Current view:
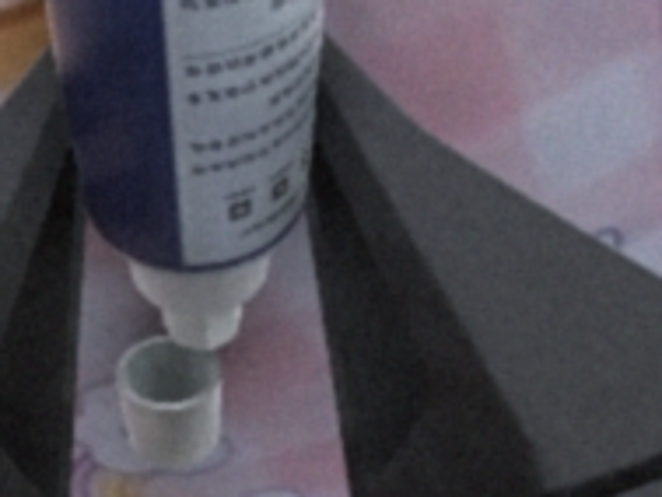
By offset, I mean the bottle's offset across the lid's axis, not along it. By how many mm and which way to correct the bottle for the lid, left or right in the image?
6.5 mm left
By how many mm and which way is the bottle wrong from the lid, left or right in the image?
6.5 mm right
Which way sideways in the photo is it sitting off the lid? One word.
right
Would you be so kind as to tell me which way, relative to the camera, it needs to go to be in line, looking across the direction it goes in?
Toward the camera
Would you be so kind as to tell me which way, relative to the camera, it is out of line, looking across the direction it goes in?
Away from the camera
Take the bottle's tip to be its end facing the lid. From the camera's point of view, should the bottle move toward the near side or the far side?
Toward the near side.
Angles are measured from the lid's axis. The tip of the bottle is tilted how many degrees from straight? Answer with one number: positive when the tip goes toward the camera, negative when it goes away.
-13.9°
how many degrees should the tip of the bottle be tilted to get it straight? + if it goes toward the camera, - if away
+13.9°
